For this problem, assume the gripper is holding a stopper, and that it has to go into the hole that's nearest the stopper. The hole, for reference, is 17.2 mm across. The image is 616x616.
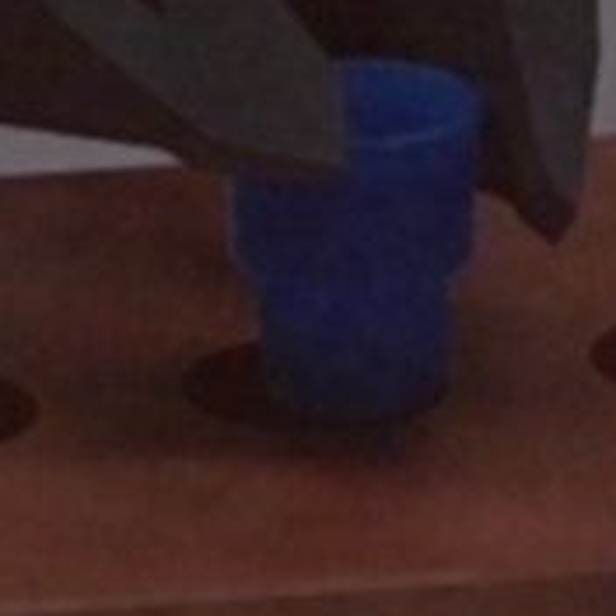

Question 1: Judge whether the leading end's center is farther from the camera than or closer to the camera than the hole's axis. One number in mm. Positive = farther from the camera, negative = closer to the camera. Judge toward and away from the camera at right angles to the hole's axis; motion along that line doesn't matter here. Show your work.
Leading end at [354, 393], hole at [314, 383]
Gap along the axis ≈ 2.3 mm
Pushed straight in, it lands at [354, 427]
Its miss has a component of 44.7 px closer to the camera
Scale that way ≈ 5.61 px/mm
Offset = 44.7 / 5.61 = 8.0 mm
=> -8.0
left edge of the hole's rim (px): [180, 384]
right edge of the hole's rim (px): [449, 382]
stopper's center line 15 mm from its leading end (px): [353, 170]
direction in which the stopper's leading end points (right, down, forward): [0.02, 0.91, 0.41]
